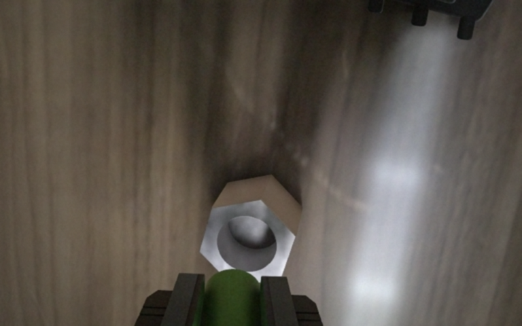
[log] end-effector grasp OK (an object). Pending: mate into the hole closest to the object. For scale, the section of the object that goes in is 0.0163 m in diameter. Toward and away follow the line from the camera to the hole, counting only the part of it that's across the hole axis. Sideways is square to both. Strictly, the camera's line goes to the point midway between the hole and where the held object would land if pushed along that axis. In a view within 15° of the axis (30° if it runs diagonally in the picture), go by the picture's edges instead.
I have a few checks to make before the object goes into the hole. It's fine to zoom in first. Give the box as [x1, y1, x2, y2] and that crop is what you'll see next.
[150, 146, 330, 326]
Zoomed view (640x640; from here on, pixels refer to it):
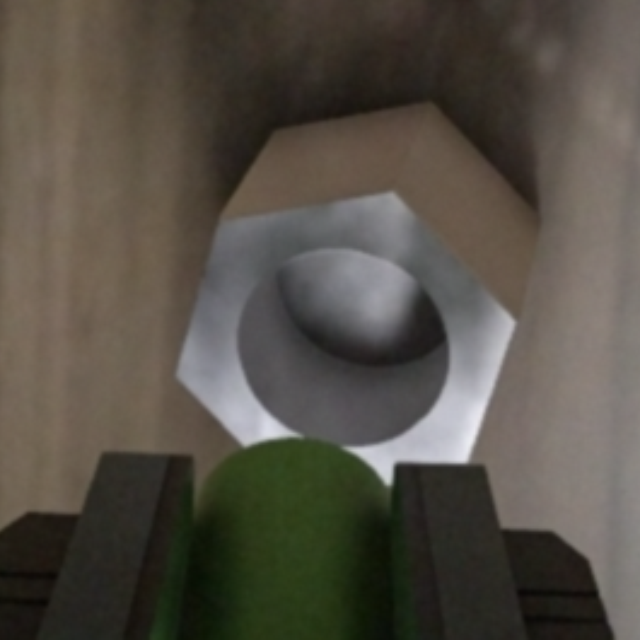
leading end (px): (294, 520)
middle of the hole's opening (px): (342, 349)
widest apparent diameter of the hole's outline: 216 px
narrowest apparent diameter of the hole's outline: 193 px
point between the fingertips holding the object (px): (288, 619)
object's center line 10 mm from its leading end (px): (290, 603)
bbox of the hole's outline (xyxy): [237, 248, 450, 446]
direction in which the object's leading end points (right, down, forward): [-0.01, -0.41, 0.91]
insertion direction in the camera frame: [0.15, -0.28, 0.95]
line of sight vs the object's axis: 37 degrees
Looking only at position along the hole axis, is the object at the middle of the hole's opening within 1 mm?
no
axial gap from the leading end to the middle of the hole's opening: 20.9 mm
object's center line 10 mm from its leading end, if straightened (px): (268, 587)
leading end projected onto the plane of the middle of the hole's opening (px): (340, 403)
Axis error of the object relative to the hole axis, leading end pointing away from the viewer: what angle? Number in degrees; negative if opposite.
-4
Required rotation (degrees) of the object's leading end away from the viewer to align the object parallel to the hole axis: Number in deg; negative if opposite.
4
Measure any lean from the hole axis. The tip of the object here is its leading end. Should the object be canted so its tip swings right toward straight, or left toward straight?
Right
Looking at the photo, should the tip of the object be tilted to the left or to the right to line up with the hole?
To the right.
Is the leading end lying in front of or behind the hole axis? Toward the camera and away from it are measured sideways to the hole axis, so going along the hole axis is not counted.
behind
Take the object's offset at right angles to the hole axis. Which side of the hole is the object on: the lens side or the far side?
the far side
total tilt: 12 degrees
